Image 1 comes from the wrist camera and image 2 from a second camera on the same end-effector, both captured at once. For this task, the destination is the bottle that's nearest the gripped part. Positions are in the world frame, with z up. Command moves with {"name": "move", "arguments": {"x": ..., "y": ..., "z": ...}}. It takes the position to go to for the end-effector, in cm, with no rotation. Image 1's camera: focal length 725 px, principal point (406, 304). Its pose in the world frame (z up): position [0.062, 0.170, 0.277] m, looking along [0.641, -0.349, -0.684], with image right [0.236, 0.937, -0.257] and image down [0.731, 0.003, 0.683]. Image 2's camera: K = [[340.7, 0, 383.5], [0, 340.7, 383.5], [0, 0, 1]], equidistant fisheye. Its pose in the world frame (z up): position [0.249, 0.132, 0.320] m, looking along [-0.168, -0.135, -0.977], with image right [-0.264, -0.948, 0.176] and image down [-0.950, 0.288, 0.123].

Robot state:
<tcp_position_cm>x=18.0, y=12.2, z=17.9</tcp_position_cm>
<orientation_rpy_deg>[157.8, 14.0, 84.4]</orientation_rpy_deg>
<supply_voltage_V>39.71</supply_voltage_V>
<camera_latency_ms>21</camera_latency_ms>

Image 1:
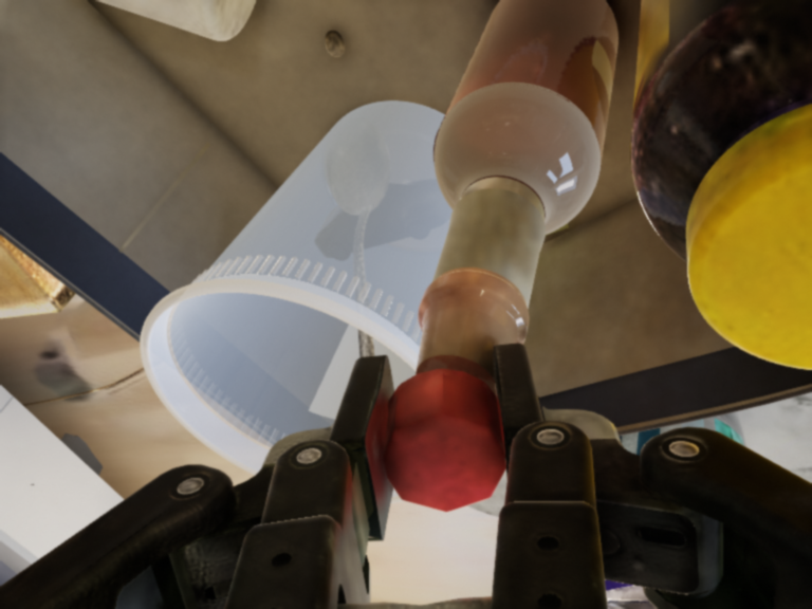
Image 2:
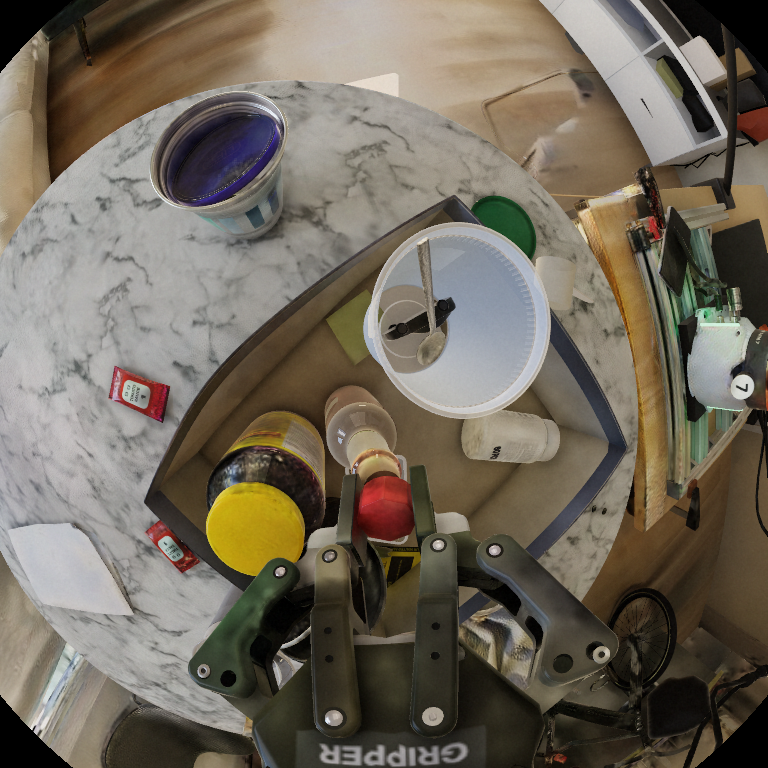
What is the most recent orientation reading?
[157.8, 14.0, 84.4]
